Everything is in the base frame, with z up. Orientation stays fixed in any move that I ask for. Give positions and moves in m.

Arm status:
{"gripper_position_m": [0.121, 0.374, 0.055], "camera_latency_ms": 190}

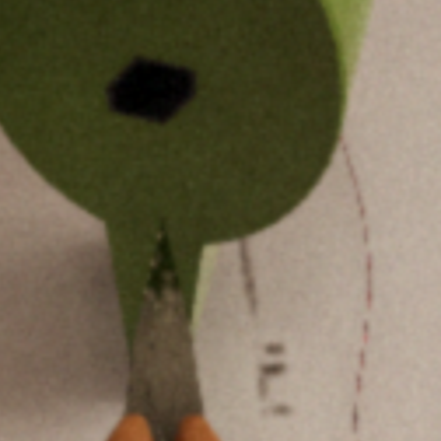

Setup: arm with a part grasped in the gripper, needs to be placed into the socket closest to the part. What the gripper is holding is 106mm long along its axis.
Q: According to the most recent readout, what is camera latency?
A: 190 ms
